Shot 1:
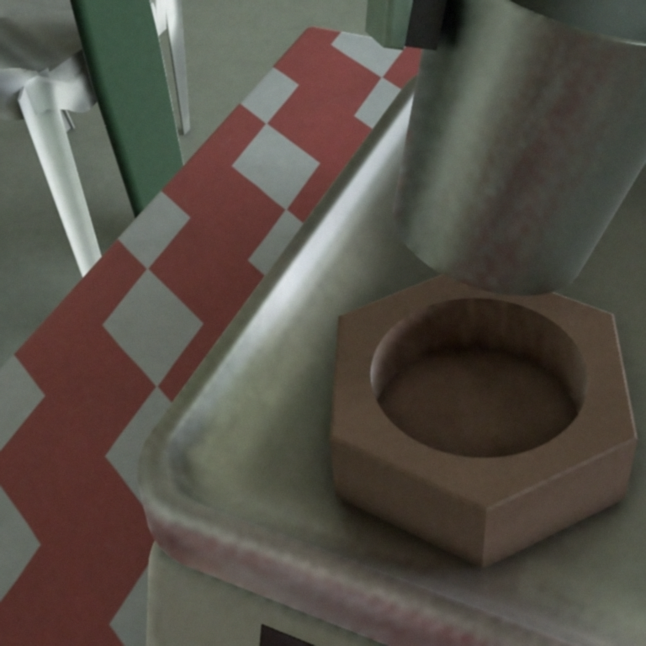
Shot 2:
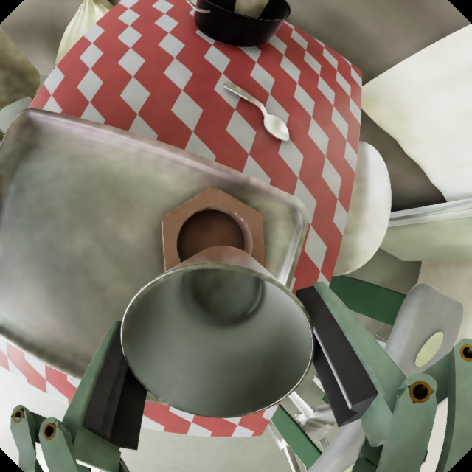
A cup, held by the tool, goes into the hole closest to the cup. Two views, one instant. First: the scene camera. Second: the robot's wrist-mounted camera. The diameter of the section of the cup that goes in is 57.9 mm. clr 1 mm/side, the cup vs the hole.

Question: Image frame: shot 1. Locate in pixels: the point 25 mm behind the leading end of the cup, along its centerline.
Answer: (516, 157)
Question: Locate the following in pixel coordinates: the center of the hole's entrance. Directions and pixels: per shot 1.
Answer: (478, 372)
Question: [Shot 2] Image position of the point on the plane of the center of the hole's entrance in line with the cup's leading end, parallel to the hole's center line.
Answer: (214, 278)
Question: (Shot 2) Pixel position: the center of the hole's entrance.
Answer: (216, 245)
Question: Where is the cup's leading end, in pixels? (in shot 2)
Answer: (223, 286)
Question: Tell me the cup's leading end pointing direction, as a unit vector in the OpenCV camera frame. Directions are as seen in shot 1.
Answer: [-0.20, 0.75, 0.63]
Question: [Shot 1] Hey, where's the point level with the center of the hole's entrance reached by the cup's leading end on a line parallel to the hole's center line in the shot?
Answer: (483, 309)
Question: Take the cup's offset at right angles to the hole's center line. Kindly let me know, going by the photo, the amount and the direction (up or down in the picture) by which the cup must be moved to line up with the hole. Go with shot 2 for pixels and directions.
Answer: Up, 25.1 mm
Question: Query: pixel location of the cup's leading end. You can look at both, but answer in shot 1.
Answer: (487, 233)
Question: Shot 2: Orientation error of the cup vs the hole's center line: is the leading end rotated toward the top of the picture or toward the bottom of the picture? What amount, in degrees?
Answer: 6° up
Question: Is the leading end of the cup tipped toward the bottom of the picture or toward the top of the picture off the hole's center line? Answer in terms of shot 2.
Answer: up
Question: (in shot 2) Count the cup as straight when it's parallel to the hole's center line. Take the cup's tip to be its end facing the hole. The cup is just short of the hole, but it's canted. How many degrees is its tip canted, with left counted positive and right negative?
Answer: -15°
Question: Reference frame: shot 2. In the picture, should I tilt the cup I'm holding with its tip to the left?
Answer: Yes
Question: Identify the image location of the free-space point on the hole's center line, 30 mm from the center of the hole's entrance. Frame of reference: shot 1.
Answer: (482, 294)
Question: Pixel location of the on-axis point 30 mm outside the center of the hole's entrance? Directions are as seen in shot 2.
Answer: (225, 248)
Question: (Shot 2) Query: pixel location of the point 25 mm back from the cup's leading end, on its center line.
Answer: (221, 302)
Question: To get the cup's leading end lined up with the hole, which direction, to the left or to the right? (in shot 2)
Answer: right
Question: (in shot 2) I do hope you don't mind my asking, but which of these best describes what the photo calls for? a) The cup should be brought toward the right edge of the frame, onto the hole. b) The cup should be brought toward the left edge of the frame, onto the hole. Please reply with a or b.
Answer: a
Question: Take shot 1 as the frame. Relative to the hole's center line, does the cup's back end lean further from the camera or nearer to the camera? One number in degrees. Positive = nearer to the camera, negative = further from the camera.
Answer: -7
